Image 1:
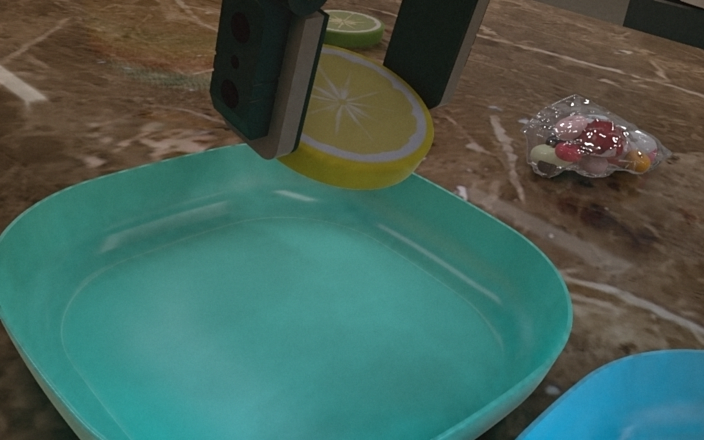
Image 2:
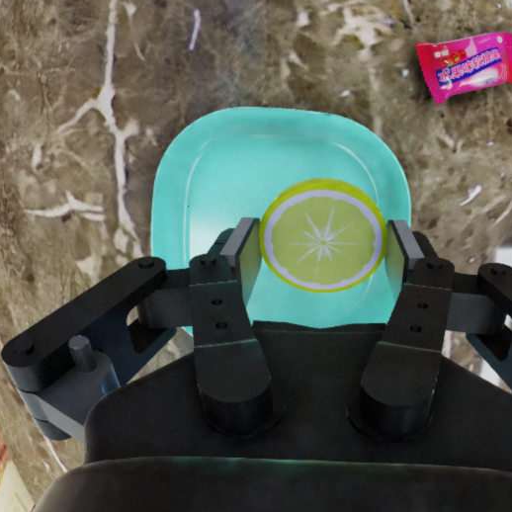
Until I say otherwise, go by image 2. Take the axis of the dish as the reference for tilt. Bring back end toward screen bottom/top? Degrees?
Toward screen top, 18.9°

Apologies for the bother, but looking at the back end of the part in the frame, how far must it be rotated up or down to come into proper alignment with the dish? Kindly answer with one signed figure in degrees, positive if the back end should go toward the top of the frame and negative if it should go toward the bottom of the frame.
+18.9°

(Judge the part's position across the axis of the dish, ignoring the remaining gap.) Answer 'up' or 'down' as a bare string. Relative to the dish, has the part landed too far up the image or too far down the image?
up

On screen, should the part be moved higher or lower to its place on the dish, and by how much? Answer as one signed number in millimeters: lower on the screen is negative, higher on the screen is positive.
-11 mm

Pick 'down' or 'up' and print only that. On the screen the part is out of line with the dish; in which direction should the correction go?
down

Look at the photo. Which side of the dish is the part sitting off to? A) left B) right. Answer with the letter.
B

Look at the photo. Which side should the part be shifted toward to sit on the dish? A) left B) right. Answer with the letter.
A
